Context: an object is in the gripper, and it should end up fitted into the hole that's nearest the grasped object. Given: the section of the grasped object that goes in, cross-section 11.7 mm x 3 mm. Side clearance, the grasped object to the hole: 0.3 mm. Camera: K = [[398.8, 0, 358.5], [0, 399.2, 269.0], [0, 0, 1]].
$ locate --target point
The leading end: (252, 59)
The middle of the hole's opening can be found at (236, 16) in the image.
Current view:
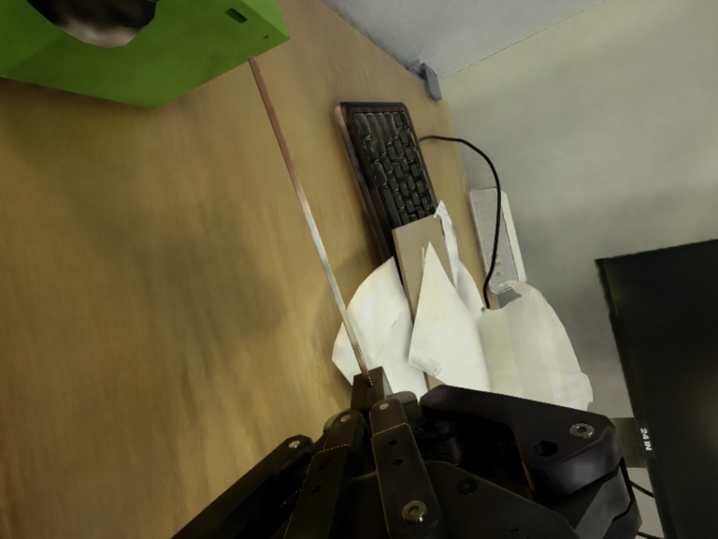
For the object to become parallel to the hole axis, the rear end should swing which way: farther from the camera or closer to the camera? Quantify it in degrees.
Closer, 1 degree
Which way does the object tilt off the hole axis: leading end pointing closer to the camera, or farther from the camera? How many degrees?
Closer, 1 degree
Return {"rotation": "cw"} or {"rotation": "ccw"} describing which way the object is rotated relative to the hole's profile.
{"rotation": "cw"}
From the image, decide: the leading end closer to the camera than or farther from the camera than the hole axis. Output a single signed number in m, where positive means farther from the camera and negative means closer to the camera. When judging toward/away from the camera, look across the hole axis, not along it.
0.003
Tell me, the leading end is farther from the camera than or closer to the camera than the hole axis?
Farther
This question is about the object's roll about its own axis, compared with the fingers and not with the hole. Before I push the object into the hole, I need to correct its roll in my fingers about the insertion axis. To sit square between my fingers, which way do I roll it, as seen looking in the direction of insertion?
Counterclockwise
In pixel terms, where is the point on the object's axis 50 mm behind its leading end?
(296, 183)
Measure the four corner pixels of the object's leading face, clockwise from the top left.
(246, 55), (253, 52), (257, 64), (250, 66)
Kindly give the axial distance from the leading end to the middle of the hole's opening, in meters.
0.015 m
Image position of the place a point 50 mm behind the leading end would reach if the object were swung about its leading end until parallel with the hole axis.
(296, 183)
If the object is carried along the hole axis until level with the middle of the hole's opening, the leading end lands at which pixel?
(237, 20)
